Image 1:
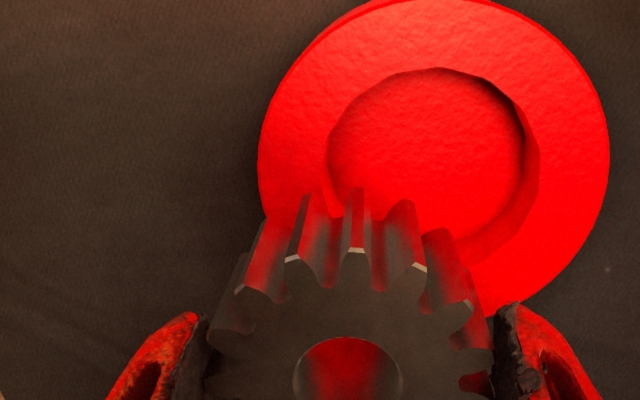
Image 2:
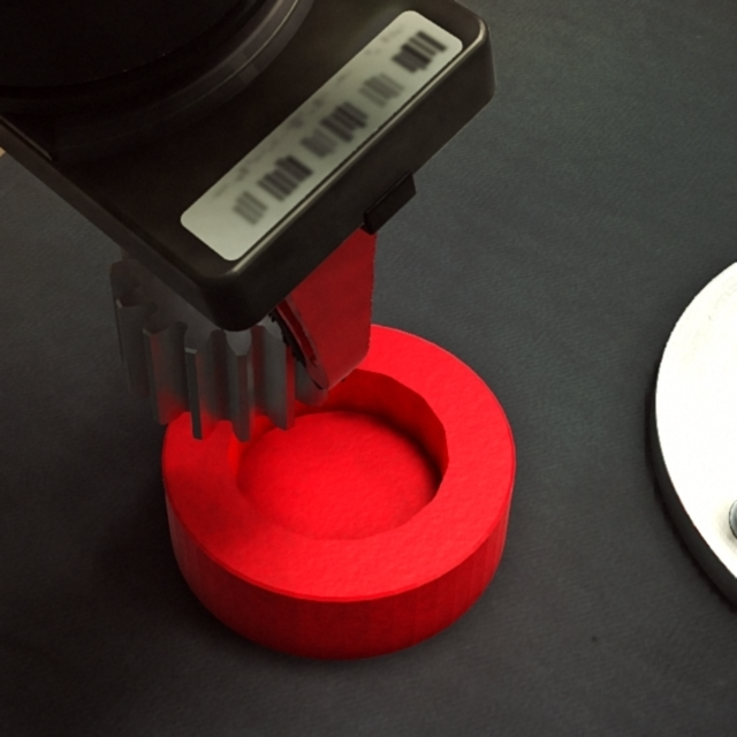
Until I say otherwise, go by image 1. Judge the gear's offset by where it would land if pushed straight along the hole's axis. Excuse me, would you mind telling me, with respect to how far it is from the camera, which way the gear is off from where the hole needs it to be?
Too far from the camera

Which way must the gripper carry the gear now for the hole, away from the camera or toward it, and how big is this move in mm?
Toward the camera, 13 mm.

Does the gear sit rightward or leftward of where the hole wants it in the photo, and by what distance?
Leftward, 16 mm

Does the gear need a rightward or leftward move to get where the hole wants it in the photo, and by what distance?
Rightward, 16 mm
